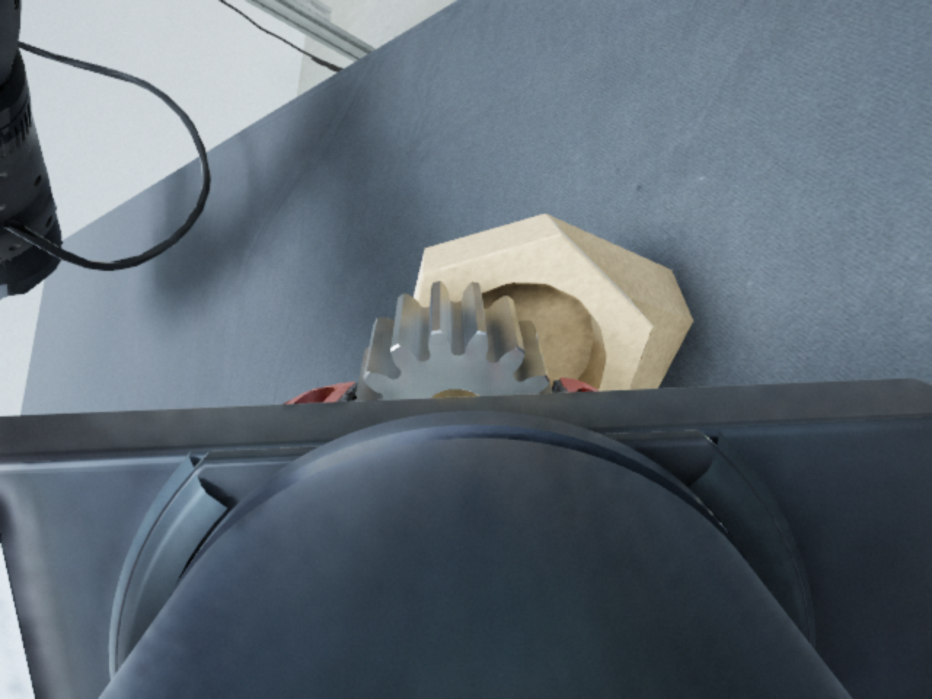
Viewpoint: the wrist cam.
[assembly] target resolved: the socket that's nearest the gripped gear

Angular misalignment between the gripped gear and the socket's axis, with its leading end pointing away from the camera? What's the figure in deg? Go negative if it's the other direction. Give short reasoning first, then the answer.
If it were straight, the gripped gear would be seen about 23° from end-on
It's seen about 30° from end-on
Its rear end leans 30 - 23 = 7° further from the camera, so its leading end points nearer to the camera
So: -7
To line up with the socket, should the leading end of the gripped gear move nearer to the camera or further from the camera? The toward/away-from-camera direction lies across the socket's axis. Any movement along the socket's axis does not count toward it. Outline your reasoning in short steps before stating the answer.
Leading end at [453, 361], socket at [521, 363]
Gap along the axis ≈ 7.9 mm
Pushed straight in, it lands at [452, 348]
Its miss has a component of 26.1 px nearer to the camera
Scale that way ≈ 3.64 px/mm
Offset = 26.1 / 3.64 = 7.2 mm
So: further
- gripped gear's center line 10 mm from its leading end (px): [454, 382]
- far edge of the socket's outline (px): [532, 437]
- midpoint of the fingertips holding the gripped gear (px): [456, 386]
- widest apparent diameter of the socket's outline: 169 px
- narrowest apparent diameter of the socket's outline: 154 px
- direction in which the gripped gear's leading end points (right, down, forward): [-0.03, -0.48, 0.88]
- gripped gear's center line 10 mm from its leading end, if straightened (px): [454, 378]
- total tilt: 7°
